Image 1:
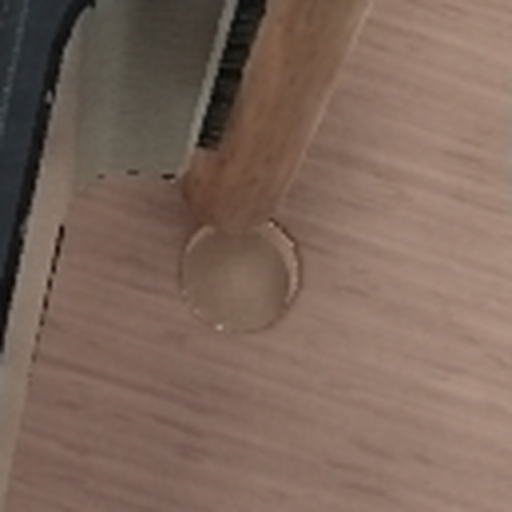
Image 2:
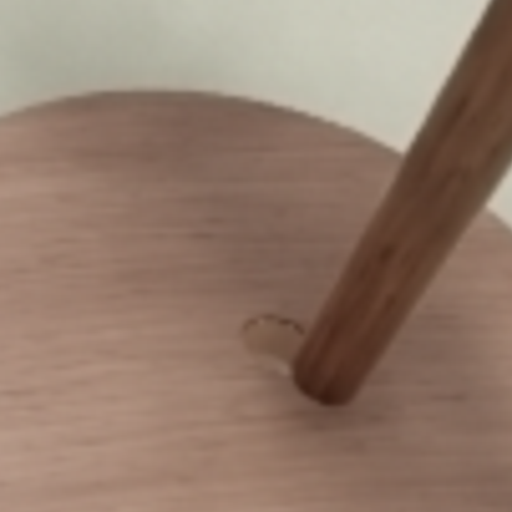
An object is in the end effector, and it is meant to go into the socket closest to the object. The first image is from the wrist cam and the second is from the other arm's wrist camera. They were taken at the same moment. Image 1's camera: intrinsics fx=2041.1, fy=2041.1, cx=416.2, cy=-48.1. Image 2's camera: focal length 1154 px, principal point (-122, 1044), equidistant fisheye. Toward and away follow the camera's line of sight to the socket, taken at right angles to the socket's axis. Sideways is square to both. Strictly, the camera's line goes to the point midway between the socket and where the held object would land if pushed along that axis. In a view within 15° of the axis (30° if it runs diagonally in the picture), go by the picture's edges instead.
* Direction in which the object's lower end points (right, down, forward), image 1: [-0.17, 0.36, 0.92]
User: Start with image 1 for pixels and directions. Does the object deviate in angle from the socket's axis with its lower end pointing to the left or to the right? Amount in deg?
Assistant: 1° left
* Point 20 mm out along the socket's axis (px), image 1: (254, 241)
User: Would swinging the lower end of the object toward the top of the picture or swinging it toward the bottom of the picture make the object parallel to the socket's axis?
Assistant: Up
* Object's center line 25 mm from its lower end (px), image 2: (378, 289)
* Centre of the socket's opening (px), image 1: (240, 270)
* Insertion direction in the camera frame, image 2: [0.03, 0.11, 0.99]
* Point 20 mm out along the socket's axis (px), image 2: (314, 264)
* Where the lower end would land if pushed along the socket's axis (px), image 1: (232, 182)
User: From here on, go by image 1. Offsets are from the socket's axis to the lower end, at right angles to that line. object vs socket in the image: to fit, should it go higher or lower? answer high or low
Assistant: low
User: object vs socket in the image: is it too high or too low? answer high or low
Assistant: high
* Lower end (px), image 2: (323, 378)
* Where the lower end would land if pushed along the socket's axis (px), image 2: (321, 383)
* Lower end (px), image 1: (232, 180)
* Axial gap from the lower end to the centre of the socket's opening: 0.0015 m
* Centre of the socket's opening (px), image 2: (280, 344)
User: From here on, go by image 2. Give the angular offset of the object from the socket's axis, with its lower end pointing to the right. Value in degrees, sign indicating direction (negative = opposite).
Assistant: -3
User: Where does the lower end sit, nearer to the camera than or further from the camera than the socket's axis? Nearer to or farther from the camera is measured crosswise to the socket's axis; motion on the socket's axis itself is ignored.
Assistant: Nearer
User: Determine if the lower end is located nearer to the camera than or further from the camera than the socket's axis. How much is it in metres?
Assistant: 0.0045 m nearer
